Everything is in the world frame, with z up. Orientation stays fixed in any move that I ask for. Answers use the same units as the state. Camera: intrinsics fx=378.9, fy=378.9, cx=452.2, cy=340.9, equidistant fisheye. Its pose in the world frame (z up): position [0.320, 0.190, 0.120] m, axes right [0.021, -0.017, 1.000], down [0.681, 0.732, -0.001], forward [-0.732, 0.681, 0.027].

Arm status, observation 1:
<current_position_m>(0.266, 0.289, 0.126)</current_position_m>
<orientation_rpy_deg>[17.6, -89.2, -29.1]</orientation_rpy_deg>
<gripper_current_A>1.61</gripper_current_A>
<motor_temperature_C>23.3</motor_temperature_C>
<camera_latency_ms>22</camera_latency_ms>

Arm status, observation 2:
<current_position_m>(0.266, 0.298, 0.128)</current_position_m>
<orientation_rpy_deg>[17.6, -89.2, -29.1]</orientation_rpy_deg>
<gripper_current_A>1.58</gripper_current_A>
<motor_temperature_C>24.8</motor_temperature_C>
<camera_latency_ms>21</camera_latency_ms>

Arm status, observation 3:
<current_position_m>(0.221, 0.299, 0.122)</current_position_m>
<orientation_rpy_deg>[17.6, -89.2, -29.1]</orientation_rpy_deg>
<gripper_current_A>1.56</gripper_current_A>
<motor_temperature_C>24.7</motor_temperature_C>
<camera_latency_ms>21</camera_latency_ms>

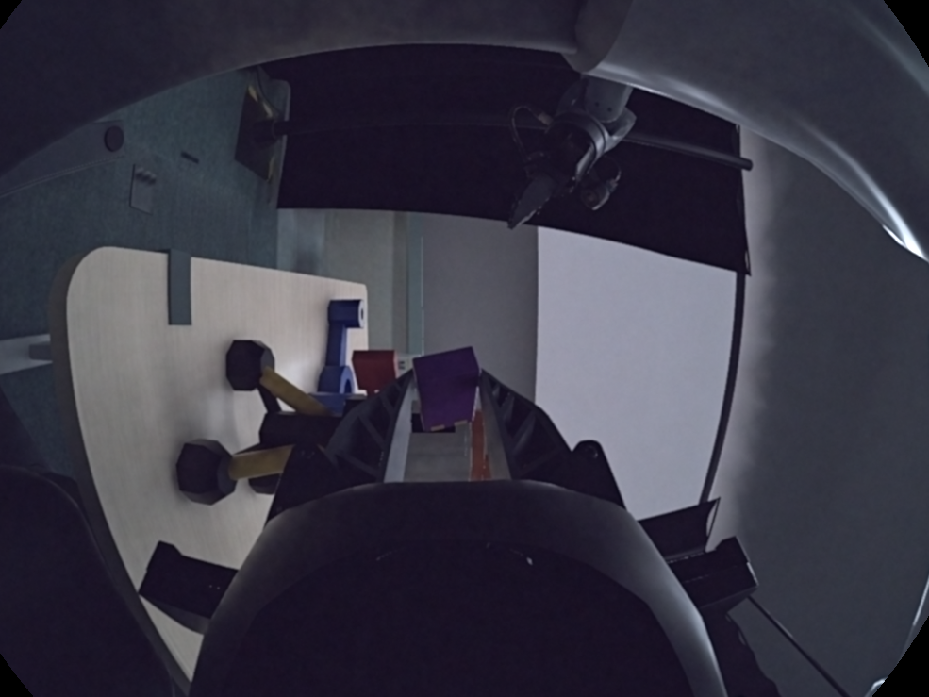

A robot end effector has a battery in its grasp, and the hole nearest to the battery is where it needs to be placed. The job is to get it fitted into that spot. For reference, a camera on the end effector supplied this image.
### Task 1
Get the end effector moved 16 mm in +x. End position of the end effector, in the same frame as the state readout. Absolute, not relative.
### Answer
(0.237, 0.299, 0.122)

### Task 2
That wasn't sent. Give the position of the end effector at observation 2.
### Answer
(0.266, 0.298, 0.128)

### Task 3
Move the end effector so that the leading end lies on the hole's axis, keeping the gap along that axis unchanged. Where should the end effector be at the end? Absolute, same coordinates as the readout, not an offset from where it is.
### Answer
(0.209, 0.299, 0.114)
